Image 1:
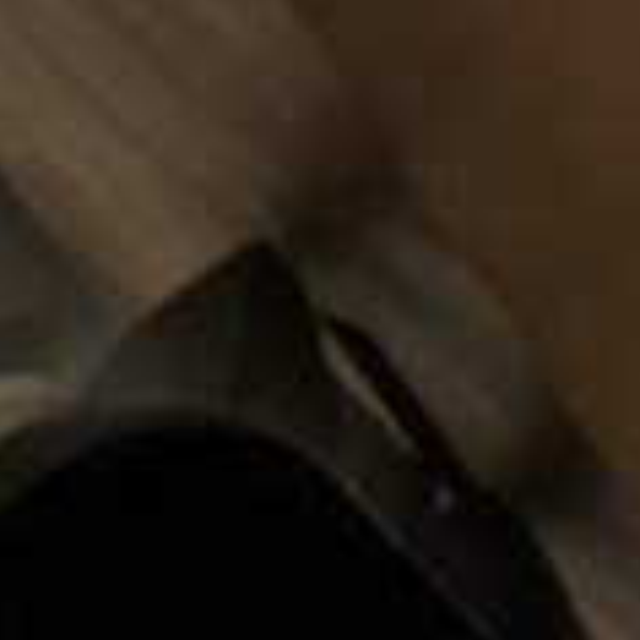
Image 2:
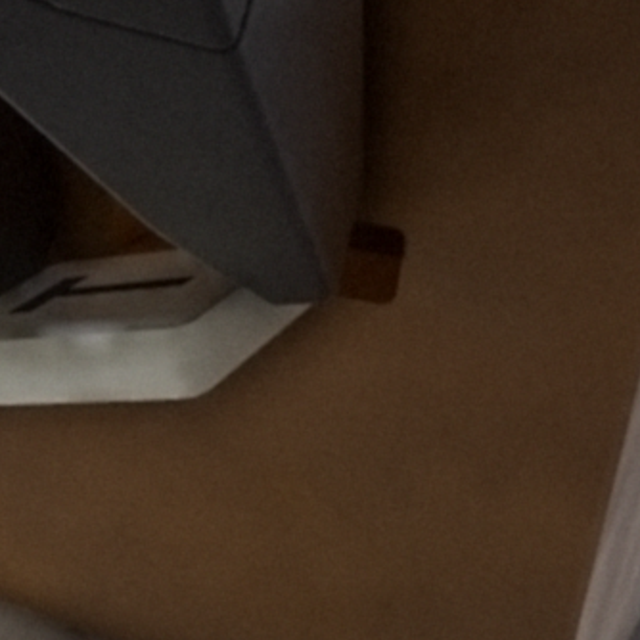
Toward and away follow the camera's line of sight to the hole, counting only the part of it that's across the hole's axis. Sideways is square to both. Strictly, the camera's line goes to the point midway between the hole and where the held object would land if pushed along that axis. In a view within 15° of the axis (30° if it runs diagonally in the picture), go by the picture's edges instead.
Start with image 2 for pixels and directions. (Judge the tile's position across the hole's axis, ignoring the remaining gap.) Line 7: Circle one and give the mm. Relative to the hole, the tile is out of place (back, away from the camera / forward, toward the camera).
Back, away from the camera, 5.0 mm
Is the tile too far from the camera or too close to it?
Too far from the camera, by 5.0 mm.
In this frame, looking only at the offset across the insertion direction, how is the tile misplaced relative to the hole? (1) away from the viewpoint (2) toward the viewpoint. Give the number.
1
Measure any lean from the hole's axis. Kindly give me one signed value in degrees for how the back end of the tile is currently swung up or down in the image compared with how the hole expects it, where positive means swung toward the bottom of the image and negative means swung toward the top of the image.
+3.5°
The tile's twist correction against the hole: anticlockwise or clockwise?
The twist correction is clockwise.
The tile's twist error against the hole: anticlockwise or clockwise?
The twist error is anticlockwise.
